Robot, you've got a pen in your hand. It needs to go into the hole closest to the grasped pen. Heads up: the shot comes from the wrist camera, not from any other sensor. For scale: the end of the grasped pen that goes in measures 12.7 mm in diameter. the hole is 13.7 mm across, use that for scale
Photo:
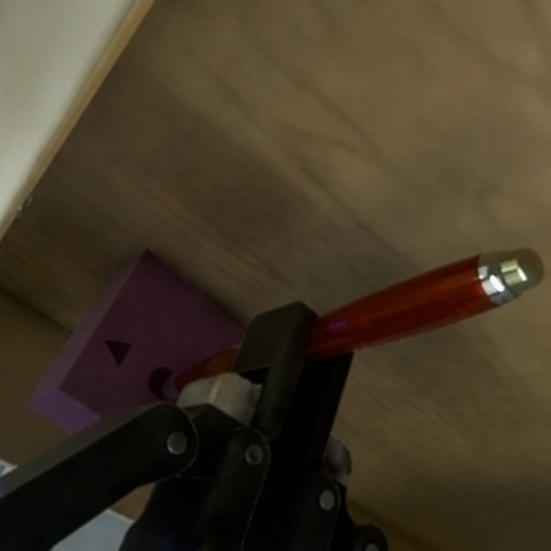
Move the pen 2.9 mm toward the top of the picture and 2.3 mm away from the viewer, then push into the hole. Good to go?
Yes. It's already straight, so go ahead.
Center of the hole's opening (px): (164, 383)
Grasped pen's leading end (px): (165, 391)
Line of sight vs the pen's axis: 32°
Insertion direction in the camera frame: [-0.57, 0.21, 0.80]
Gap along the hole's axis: 2.6 mm
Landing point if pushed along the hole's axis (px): (161, 392)
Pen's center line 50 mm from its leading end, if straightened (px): (245, 364)
